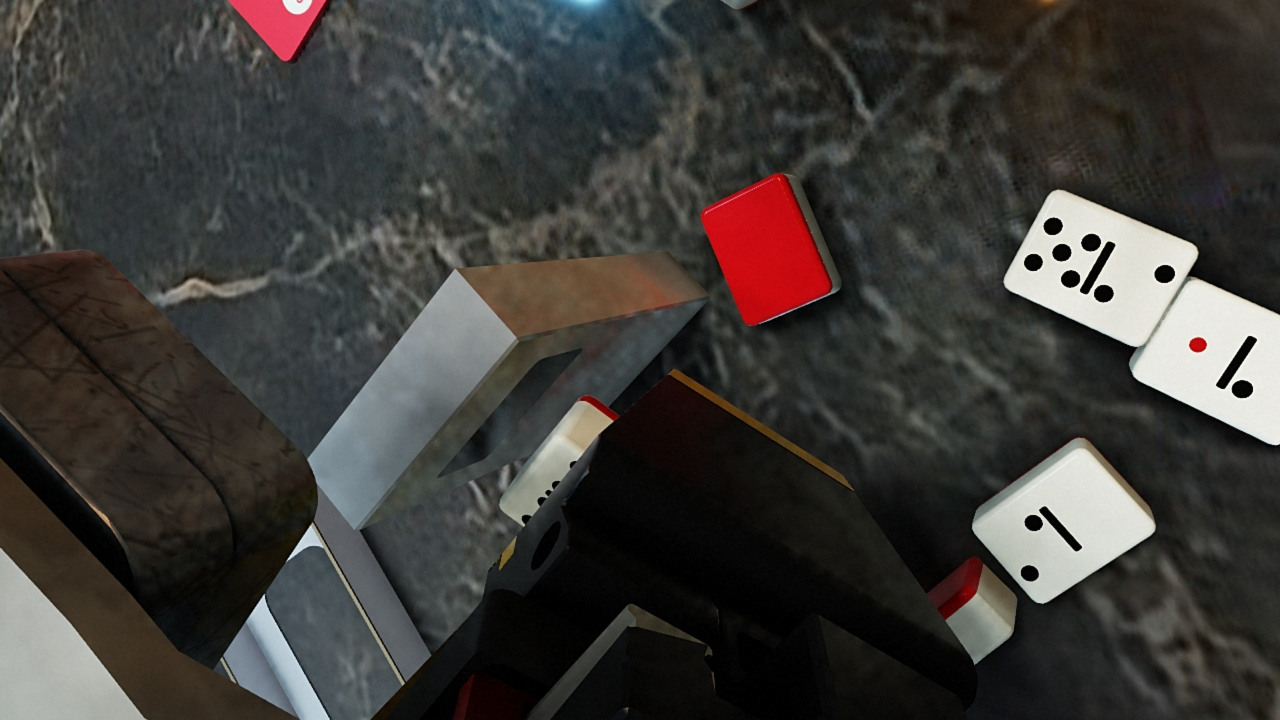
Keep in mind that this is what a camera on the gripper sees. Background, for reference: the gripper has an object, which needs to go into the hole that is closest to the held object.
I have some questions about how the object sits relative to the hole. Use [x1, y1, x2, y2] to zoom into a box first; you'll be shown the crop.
[350, 290, 610, 550]
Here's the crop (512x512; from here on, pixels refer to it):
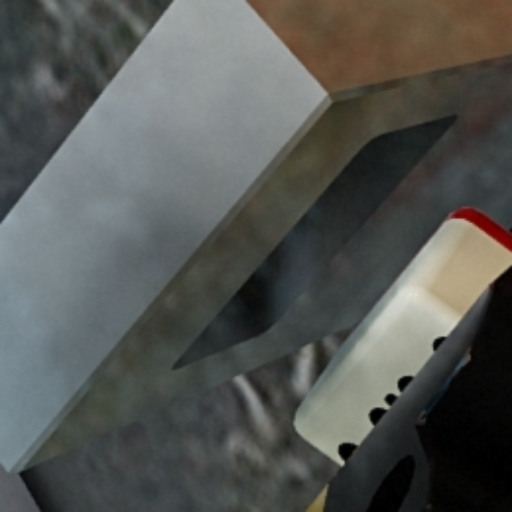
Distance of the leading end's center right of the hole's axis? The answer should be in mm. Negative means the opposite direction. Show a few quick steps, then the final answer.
Leading end at [371, 314], hole at [315, 242]
Gap along the axis ≈ 9.0 mm
Pushed straight in, it lands at [311, 245]
Its miss has a component of 5.0 px left
Scale that way ≈ 10.46 px/mm
Offset = 5.0 / 10.46 = 0.5 mm
=> -0.5
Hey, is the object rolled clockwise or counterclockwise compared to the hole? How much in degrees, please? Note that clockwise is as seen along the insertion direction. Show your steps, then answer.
Across its leading end, its midline runs from [339, 361] to [401, 270]
Matched to the hole, that would run from [352, 345] to [389, 285]
So it's rolled about 21° counterclockwise
=> counterclockwise, 21 degrees
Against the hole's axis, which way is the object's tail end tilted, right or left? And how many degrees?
right, 13 degrees
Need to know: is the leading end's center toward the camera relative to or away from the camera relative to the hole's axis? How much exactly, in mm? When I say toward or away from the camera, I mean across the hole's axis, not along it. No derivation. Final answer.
0.0 mm
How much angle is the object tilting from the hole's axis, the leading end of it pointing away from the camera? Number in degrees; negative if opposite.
-14
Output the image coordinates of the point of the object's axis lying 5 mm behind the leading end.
[413, 345]
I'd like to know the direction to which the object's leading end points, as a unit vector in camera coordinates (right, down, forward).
[-0.80, -0.60, -0.08]
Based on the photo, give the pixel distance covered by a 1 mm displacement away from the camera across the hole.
2.5
